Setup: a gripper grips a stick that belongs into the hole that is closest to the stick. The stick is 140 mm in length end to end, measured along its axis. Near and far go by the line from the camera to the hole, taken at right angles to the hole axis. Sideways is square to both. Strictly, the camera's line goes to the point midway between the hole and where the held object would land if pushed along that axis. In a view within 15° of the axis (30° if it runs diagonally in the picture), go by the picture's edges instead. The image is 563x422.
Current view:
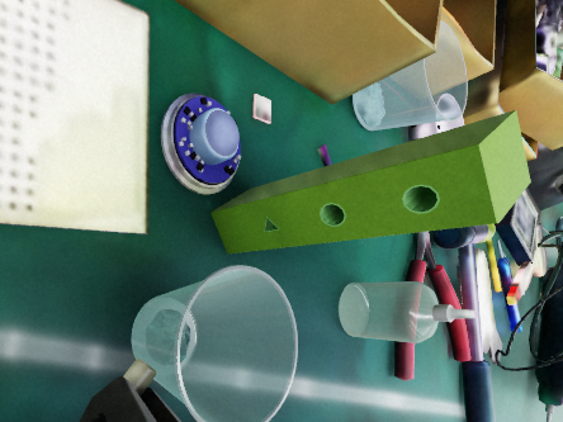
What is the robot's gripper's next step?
Swing the stick's tail end 15 deg toward the top of the picture and 20 deg nearer to the camera, pivoting on its leading end. Shift the stick 1.6 mm toward the top of the picture. Then push it straight in.

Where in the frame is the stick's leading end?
(147, 364)

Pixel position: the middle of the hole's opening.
(332, 215)

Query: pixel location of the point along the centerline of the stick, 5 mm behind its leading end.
(138, 376)

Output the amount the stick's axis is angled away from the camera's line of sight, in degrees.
87 deg

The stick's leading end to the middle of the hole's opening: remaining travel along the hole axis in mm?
123.6 mm

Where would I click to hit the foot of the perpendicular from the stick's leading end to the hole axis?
(144, 360)

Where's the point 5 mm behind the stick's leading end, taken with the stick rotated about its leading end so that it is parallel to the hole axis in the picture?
(136, 373)

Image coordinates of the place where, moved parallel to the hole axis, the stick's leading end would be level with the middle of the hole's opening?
(334, 217)

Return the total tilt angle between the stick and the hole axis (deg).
25 deg
